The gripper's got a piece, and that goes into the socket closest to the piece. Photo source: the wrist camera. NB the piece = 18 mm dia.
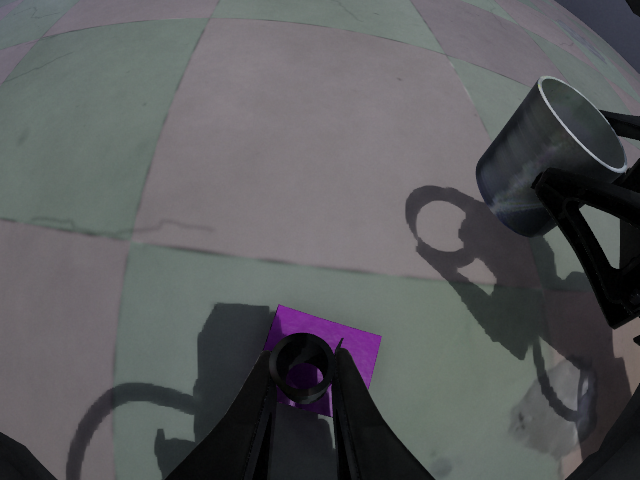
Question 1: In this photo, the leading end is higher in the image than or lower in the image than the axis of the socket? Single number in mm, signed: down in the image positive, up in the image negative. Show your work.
Leading end at (304, 380), socket at (313, 367)
Gap along the axis ≈ 17.7 mm
Pushed straight in, it lands at (301, 381)
Its miss has a component of 13.7 px down in the image
Scale that way ≈ 2.27 px/mm
Offset = 13.7 / 2.27 = 6.0 mm
Answer: 6.0
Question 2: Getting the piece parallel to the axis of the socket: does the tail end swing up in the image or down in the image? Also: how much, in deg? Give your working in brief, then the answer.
Leading end at (304, 380)
30 mm back along its center line: (302, 367)
If it were straight, that would be at (314, 380)
The difference has a component of 13.0 px up in the image
At about 3.43 px/mm, that's 13.0 / 3.43 = 3.8 mm
Its tail end leans asin(3.8 / 30) = 7° that way, so its leading end points down in the image
Answer: 7° down
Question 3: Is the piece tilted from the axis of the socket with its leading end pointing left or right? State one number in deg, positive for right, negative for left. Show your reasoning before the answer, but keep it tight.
Leading end at (304, 380)
30 mm back along its center line: (302, 367)
If it were straight, that would be at (314, 380)
The difference has a component of 11.4 px left
At about 3.51 px/mm, that's 11.4 / 3.51 = 3.2 mm
Its tail end leans asin(3.2 / 30) = 6° that way, so its leading end points right
Answer: 6
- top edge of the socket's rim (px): (313, 342)
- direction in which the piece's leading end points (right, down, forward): [-0.03, 0.54, 0.84]
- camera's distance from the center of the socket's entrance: 14.1 cm
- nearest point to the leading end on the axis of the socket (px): (318, 365)
